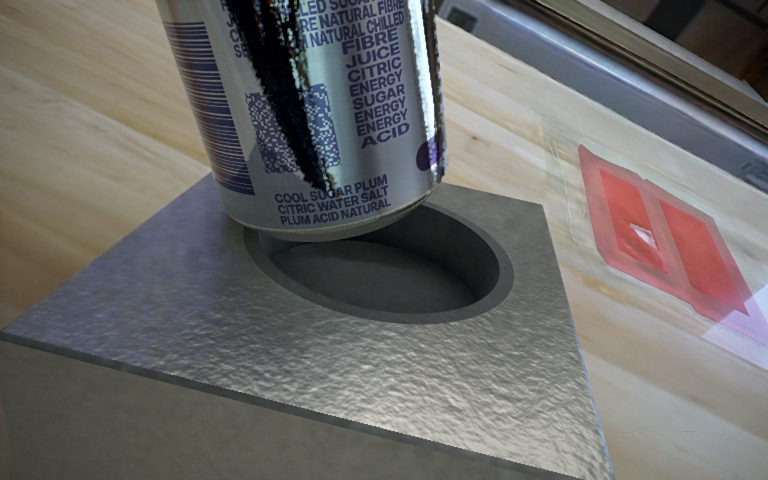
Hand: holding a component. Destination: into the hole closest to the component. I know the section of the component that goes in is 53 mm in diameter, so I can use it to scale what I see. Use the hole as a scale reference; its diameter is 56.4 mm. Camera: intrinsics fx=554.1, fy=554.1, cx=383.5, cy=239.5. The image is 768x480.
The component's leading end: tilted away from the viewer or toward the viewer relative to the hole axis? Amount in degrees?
Away, 4 degrees
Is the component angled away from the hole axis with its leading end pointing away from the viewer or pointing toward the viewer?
Away
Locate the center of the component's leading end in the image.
(339, 194)
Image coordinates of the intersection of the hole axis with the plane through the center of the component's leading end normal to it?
(387, 214)
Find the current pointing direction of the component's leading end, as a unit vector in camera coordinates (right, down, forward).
[0.15, 0.85, 0.51]
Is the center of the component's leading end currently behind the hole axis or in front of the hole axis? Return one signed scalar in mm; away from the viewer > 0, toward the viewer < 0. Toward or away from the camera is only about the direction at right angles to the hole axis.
+6.8
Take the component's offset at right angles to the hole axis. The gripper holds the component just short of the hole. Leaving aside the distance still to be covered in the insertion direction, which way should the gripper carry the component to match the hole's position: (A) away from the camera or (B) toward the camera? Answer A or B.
B
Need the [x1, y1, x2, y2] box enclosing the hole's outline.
[259, 191, 499, 313]
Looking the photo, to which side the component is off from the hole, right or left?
Left
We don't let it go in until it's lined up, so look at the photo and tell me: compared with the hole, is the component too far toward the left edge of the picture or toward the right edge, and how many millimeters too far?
Toward the left edge, 11.7 mm
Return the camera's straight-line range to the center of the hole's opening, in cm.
13.0 cm
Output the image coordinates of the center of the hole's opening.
(381, 241)
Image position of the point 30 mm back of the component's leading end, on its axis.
(313, 67)
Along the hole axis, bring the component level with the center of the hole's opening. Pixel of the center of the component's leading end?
(335, 220)
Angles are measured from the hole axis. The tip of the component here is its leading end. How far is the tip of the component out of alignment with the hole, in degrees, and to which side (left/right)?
18 degrees, right
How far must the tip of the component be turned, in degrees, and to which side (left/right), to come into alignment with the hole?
18 degrees, left
